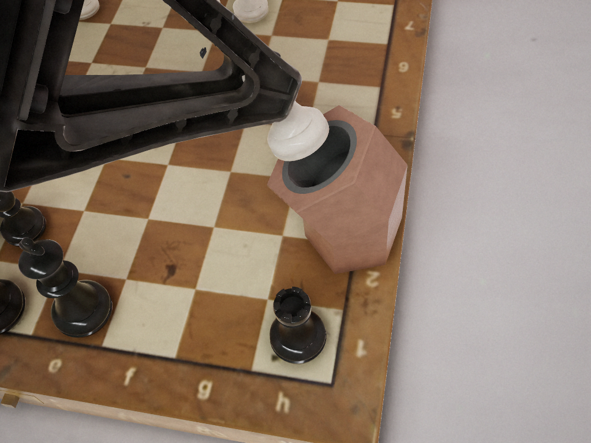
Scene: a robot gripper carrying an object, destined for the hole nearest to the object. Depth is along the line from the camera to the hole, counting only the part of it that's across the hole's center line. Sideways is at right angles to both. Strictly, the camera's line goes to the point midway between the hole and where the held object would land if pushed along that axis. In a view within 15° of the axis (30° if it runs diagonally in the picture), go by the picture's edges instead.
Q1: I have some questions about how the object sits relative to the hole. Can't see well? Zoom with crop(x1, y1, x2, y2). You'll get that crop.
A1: crop(240, 60, 400, 220)
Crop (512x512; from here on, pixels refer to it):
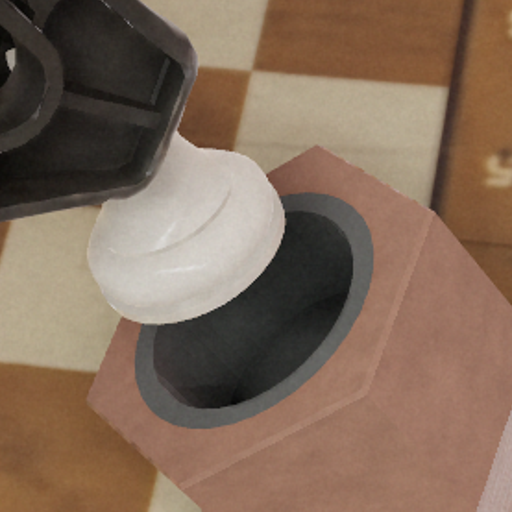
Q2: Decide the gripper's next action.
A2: Swing the object's back end 11 degrees left, pivoting on its leading end. Move the object 3.7 mm farther from the camera. Then guide it straight in.
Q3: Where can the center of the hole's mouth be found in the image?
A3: [250, 308]
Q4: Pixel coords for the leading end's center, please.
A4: [195, 254]
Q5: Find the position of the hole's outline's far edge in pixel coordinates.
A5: [201, 257]
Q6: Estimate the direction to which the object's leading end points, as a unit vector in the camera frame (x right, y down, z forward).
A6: [0.42, 0.62, 0.66]
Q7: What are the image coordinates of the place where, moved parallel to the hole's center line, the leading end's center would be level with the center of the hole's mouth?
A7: [265, 326]
